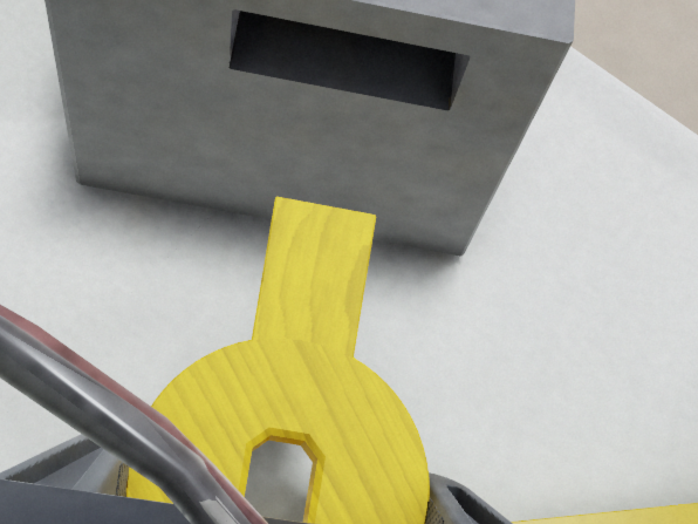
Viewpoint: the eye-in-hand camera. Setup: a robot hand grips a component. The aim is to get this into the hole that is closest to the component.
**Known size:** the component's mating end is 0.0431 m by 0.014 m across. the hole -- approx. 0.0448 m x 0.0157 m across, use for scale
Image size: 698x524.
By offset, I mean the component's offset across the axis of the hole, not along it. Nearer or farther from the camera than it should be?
farther
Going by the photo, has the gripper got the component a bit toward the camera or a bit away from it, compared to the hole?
A bit away from the camera, 2.3 mm.
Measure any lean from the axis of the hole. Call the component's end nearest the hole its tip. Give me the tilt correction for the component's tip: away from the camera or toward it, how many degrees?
Away from the camera, 16°
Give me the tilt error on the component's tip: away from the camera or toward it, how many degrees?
Toward the camera, 16°
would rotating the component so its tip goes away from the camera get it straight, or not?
yes
